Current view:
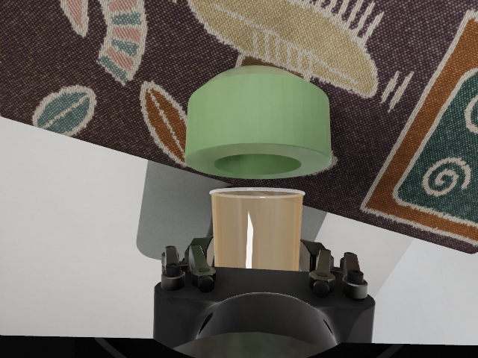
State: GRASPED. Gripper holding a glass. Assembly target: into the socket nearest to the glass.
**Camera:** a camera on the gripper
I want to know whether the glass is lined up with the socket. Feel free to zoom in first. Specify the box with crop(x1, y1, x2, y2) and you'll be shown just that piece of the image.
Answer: crop(150, 60, 390, 300)
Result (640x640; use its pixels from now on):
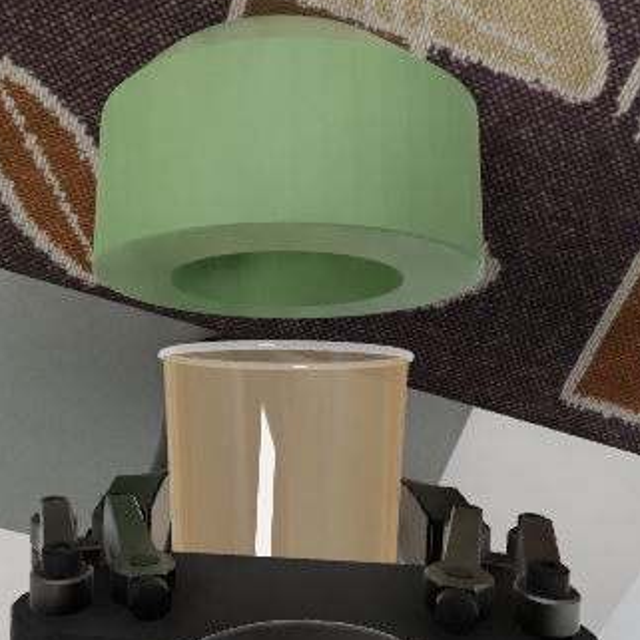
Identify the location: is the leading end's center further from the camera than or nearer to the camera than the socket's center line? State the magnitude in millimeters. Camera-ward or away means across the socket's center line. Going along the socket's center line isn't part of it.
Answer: Hard to tell from this view: probably between 28 mm nearer and 16 mm nearer. A closer look or another angle would help.
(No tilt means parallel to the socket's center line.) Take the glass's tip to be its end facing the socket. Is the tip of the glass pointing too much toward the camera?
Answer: Yes
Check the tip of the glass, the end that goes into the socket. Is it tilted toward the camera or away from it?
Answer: Toward the camera
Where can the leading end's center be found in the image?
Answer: (284, 353)
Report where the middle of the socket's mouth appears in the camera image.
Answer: (285, 282)
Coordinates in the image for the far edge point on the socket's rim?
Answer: (285, 306)
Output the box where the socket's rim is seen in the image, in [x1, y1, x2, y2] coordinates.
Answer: [169, 250, 404, 306]
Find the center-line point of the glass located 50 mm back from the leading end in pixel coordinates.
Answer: (282, 532)
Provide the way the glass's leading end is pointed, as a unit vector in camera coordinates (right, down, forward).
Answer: [0.02, -0.99, 0.14]
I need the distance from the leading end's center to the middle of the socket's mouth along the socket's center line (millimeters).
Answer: 26 mm
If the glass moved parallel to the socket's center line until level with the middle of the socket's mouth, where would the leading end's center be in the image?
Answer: (285, 263)
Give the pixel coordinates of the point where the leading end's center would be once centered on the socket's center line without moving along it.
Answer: (284, 364)
